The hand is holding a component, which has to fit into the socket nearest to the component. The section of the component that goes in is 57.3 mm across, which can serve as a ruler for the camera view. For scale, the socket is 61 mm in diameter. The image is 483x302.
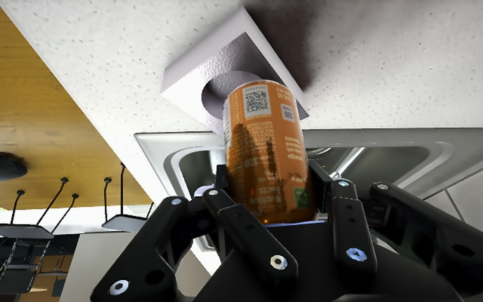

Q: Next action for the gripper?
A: Swing the component's back end 9 deg toward the viewer, pivoting on its leading end. Shift the component 18.1 mm to the left and 12.1 mm away from the viewer. Then guide it straight in.
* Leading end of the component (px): (257, 98)
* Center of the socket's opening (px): (236, 99)
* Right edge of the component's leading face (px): (287, 95)
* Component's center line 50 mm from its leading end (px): (264, 156)
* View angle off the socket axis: 45 deg
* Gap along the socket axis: 13.2 mm
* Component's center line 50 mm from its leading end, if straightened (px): (264, 150)
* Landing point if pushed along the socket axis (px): (256, 87)
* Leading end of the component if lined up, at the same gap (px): (236, 110)
